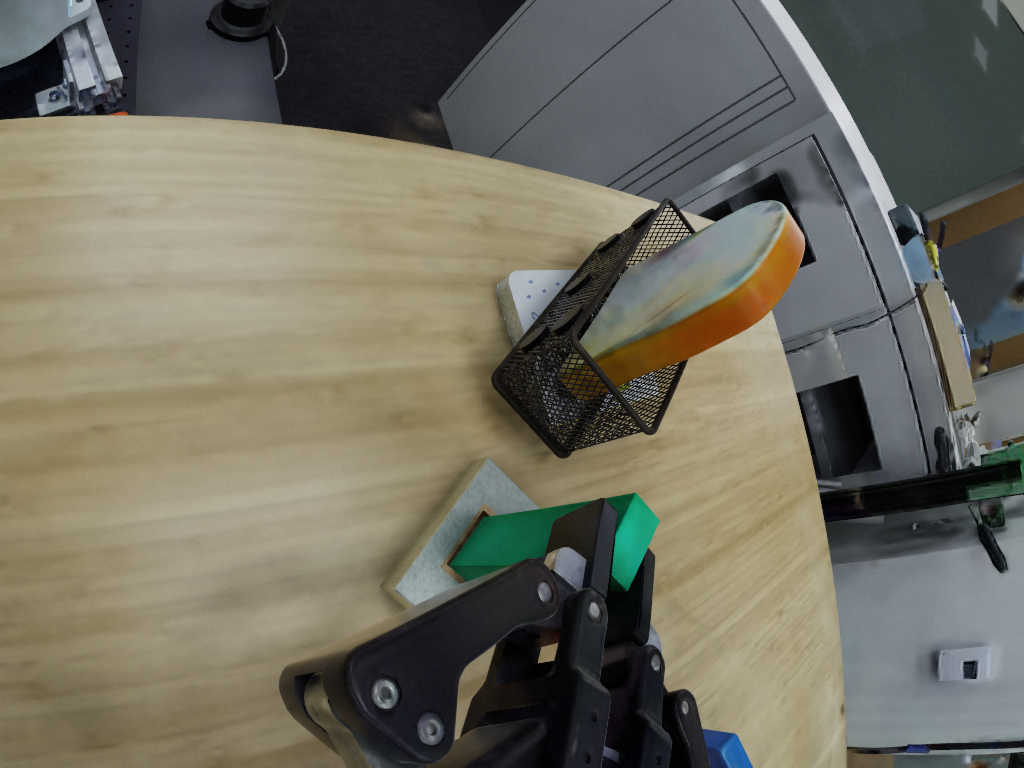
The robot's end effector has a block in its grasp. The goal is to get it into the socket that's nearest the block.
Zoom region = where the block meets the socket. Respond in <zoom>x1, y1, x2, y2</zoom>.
<zoom>400, 410, 700, 710</zoom>
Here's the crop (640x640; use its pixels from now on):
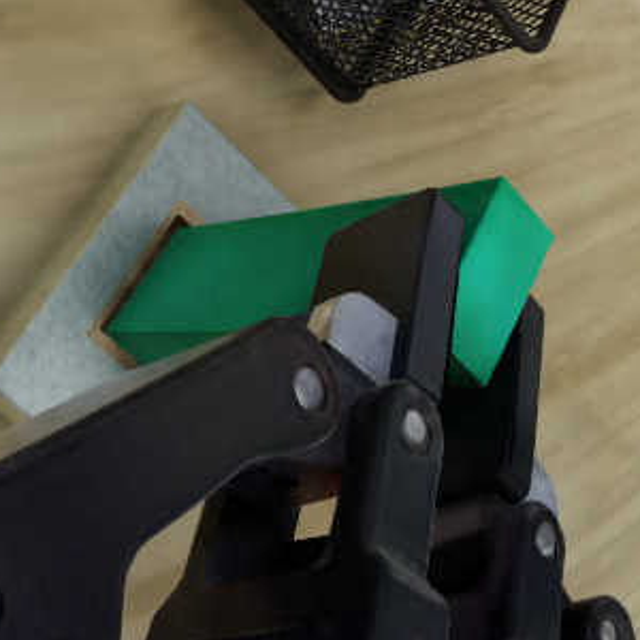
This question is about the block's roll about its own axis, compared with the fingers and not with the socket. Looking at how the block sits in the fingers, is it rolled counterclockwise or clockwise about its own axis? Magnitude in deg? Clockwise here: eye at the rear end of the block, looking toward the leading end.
1.3 deg clockwise
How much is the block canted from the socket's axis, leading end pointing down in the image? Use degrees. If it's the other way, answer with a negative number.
1.1
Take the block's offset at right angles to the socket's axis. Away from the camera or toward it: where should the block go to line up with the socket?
Away from it
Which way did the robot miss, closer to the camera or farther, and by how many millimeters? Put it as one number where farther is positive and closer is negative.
-1 mm
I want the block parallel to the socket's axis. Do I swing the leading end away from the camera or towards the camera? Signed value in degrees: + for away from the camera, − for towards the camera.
0.7
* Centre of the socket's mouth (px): x=167, y=294
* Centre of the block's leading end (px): x=166, y=301
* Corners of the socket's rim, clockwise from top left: x=178, y=212, x=231, y=262, x=157, y=377, x=99, y=328
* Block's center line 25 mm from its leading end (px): x=237, y=298
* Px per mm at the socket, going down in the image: 4.7
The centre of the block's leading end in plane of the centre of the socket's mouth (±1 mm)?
Yes
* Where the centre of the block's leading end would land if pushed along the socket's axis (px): x=163, y=301
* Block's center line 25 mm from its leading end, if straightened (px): x=235, y=300
